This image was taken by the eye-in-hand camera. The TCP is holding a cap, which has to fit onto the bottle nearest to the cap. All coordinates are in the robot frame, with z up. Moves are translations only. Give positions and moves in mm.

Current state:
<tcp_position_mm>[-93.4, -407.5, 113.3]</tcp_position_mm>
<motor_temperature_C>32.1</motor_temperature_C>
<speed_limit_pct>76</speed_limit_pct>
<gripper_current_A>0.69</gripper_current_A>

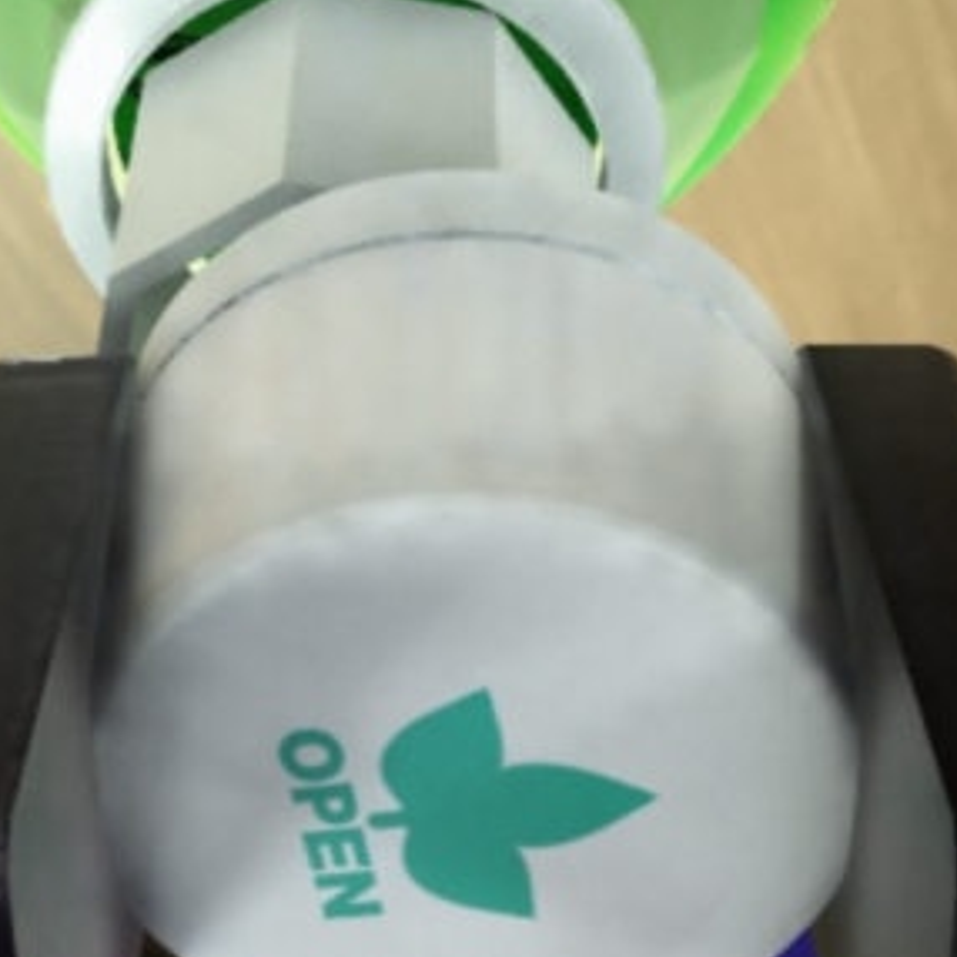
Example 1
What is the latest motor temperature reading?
32.1 C
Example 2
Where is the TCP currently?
[-93.4, -407.5, 113.3]
